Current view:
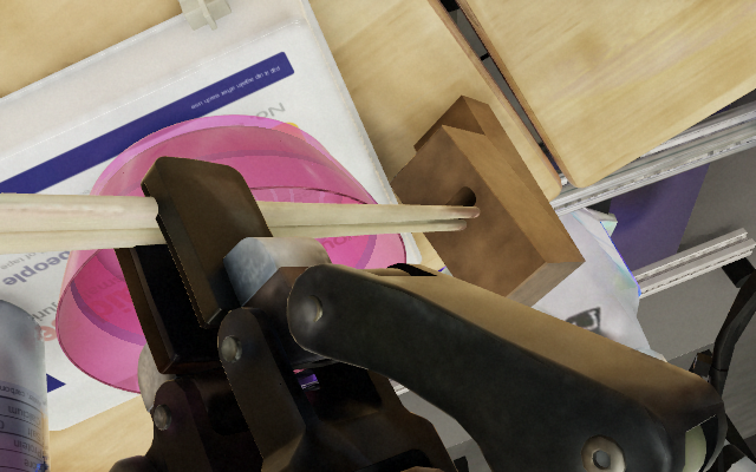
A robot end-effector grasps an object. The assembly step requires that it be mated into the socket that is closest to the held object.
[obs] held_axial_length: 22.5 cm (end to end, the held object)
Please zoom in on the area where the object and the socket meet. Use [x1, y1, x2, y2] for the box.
[430, 120, 570, 260]
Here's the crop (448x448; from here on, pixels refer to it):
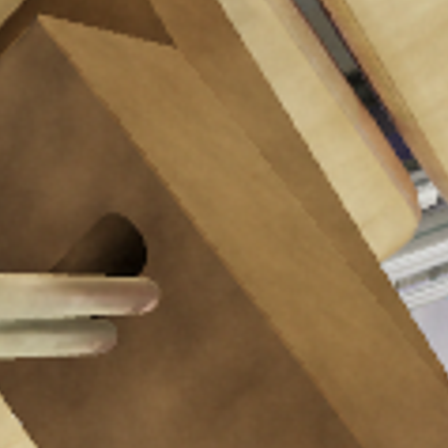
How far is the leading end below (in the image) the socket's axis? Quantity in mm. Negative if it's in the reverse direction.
4.5
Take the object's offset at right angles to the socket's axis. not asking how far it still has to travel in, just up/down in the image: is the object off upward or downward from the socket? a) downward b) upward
a
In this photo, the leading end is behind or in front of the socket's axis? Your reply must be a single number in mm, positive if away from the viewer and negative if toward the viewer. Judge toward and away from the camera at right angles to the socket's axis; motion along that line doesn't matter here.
-9.0
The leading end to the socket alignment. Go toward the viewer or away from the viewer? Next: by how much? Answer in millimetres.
9.0 mm away
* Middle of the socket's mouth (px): (93, 272)
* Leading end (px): (127, 315)
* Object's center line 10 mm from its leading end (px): (83, 316)
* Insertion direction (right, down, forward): [0.61, 0.01, 0.79]
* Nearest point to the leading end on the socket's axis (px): (61, 270)
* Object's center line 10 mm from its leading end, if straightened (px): (79, 313)
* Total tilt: 3°
